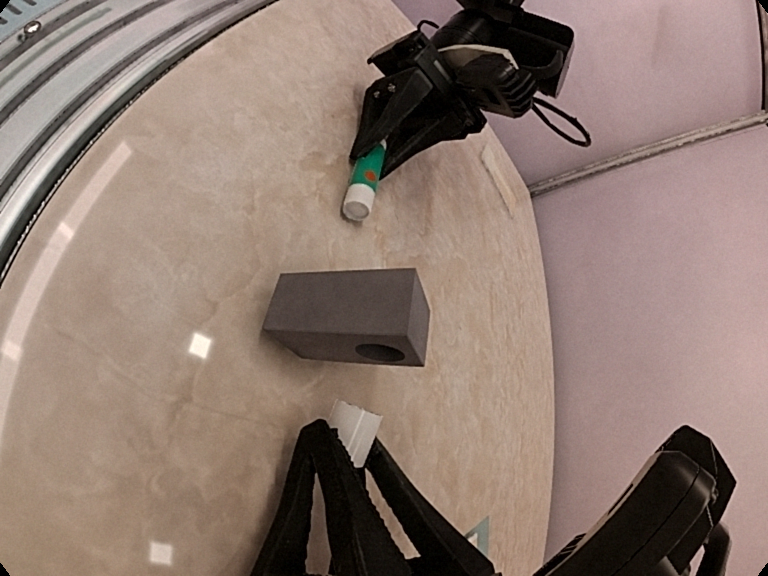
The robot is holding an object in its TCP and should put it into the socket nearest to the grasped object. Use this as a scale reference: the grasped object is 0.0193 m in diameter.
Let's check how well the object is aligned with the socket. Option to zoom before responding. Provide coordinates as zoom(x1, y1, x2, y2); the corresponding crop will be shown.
zoom(330, 320, 480, 470)
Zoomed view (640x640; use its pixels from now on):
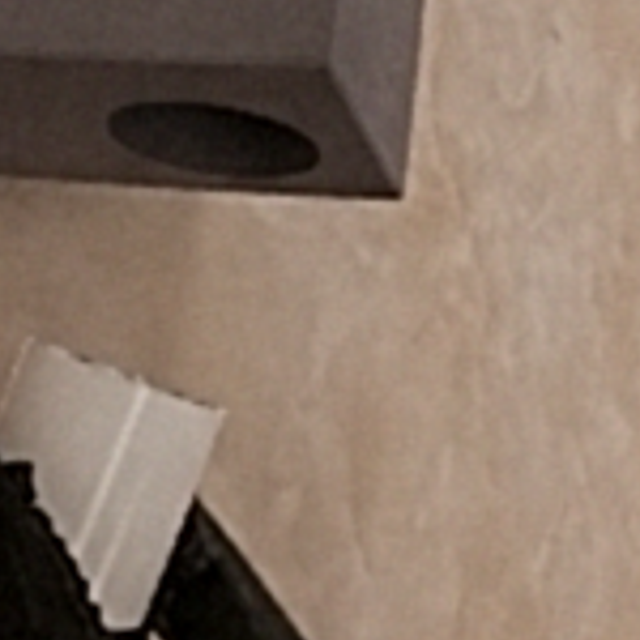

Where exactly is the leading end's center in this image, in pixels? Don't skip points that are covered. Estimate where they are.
x=125, y=375

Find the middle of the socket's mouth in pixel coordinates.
x=212, y=142

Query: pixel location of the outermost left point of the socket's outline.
x=105, y=123

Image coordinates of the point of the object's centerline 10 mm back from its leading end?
x=87, y=474

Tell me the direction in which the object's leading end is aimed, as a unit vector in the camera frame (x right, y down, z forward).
[0.34, -0.88, 0.34]

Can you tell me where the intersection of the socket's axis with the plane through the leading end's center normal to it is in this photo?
x=172, y=381

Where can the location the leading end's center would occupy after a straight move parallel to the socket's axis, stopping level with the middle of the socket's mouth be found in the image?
x=168, y=139

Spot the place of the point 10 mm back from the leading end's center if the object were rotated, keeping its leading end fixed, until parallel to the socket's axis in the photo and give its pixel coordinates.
x=106, y=480

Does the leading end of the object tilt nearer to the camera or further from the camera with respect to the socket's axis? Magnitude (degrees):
10 degrees nearer

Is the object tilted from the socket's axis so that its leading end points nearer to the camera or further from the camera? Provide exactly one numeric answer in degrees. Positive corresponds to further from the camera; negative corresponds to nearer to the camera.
-10

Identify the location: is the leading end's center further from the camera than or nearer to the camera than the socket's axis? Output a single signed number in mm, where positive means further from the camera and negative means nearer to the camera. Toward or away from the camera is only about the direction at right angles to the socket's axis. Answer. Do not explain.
1.6

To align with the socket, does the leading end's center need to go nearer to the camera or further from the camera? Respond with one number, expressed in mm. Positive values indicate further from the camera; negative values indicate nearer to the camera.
-1.6

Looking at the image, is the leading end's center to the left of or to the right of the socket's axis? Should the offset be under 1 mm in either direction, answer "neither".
left

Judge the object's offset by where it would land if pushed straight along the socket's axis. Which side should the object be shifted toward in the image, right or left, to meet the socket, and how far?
Right, 4.3 mm

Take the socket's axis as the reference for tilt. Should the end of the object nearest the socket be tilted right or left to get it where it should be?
left

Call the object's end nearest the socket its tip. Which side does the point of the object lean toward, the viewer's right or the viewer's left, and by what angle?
The viewer's right, 11°
